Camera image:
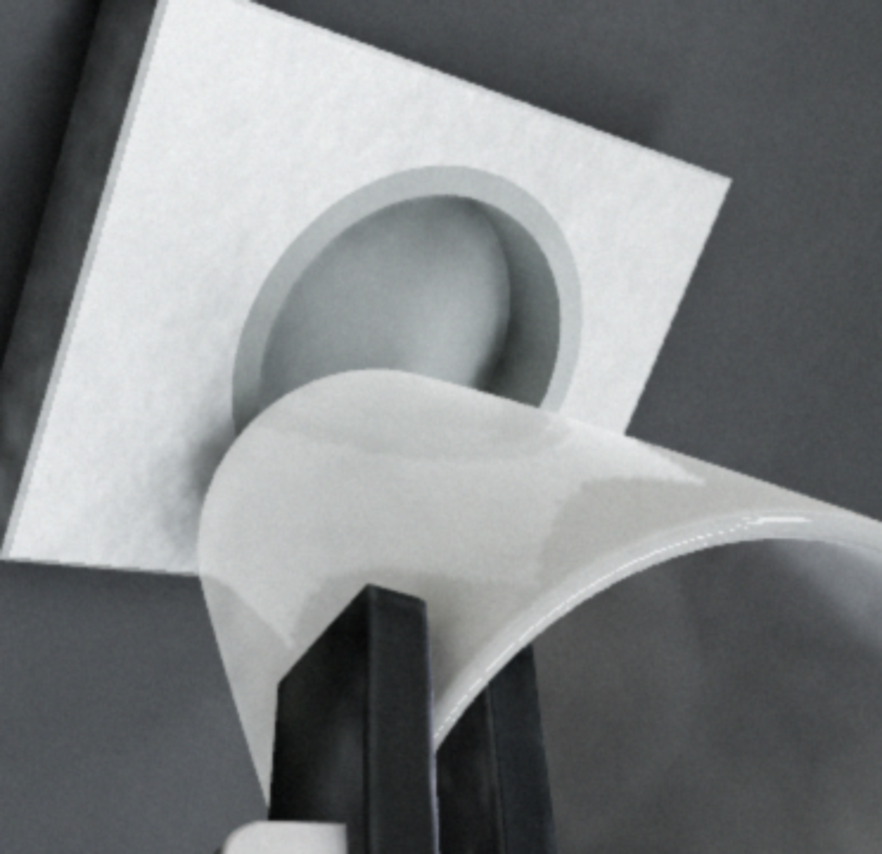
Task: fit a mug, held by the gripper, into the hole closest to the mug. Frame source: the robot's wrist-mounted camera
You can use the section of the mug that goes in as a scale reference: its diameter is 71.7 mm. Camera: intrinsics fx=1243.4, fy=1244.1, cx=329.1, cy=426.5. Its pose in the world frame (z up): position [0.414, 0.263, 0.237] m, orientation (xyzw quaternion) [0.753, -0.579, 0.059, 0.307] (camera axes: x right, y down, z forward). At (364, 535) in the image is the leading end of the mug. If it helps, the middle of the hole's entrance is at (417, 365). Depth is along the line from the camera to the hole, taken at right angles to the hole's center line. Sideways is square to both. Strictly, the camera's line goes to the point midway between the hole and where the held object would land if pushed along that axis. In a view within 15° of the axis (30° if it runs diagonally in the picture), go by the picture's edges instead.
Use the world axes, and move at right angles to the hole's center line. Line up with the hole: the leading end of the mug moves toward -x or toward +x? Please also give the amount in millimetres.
+x, 32.2 mm
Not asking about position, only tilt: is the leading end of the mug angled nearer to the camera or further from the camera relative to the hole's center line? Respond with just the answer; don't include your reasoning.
further
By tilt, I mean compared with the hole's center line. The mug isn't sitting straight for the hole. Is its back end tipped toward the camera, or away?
Toward
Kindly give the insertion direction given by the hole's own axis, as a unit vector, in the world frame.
[0.00, 0.00, -1.00]
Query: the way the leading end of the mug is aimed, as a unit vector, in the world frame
[-0.14, -0.24, -0.96]
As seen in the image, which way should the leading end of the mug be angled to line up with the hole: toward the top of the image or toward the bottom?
top
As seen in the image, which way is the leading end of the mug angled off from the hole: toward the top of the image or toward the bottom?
bottom
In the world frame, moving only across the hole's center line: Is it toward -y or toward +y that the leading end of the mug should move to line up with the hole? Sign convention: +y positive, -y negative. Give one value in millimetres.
-11.1
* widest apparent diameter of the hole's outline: 348 px
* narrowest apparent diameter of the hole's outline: 273 px
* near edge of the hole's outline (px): (308, 263)
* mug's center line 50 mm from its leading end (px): (455, 626)
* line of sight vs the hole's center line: 38 degrees
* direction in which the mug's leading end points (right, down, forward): [-0.27, -0.21, 0.94]
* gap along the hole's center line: 18.2 mm
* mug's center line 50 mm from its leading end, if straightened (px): (502, 673)
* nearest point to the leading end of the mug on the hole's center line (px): (463, 398)
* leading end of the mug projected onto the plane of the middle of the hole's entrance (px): (324, 496)
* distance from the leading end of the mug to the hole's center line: 34.1 mm
